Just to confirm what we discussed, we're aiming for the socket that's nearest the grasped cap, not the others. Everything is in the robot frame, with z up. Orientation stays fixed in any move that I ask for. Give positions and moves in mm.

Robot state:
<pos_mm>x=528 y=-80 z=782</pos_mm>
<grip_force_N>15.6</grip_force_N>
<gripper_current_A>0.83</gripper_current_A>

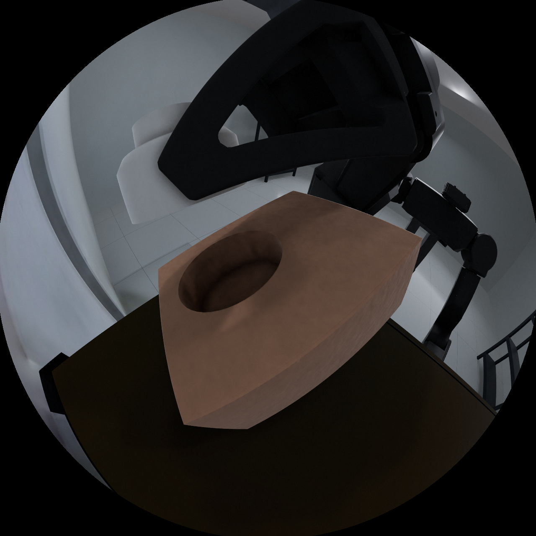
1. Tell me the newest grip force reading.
15.6 N

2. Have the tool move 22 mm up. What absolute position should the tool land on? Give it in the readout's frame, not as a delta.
x=528 y=-80 z=804
